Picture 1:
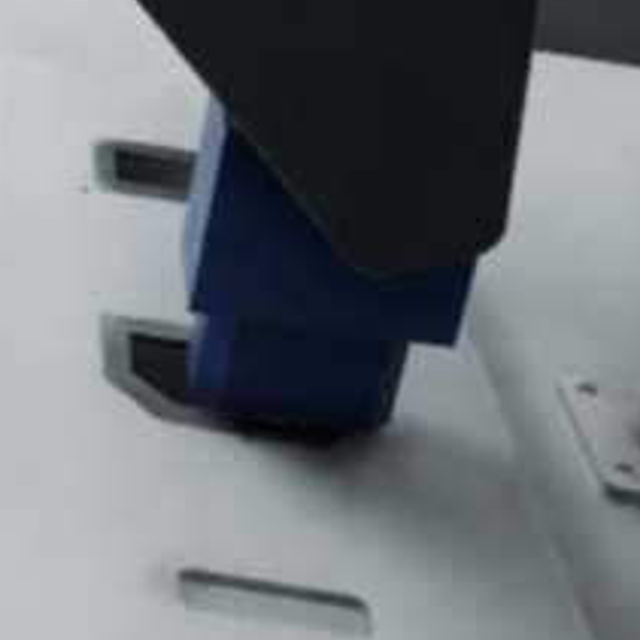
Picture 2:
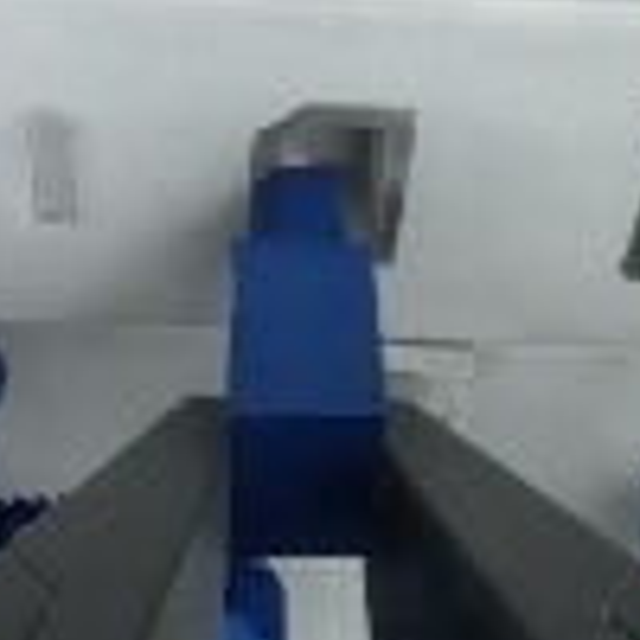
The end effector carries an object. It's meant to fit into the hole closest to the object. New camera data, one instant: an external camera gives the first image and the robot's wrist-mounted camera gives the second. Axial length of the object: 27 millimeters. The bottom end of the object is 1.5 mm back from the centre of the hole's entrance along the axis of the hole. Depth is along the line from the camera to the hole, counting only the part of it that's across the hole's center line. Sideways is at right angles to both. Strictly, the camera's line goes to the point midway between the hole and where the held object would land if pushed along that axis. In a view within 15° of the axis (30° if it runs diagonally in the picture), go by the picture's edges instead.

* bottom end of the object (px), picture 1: (287, 395)
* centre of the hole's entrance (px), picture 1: (233, 380)
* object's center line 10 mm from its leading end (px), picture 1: (310, 295)
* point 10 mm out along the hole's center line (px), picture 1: (259, 286)
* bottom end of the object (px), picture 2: (293, 226)
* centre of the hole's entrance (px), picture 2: (328, 188)
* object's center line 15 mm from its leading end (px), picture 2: (296, 361)
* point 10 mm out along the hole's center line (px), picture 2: (327, 276)
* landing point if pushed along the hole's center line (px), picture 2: (293, 213)
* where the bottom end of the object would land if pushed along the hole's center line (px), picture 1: (283, 410)
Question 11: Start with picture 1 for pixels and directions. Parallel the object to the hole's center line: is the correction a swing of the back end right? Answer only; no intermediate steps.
yes
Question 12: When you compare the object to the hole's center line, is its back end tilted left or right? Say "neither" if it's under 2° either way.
left
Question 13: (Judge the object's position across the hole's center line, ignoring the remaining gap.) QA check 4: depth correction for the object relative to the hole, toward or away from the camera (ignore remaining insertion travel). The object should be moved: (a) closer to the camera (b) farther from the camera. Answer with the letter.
b
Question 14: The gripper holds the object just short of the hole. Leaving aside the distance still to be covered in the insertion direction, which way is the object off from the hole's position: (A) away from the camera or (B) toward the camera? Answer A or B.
B
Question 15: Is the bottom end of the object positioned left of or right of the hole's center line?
right
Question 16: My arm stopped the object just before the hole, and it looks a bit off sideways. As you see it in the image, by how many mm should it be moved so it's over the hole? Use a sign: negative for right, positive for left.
+4.7 mm
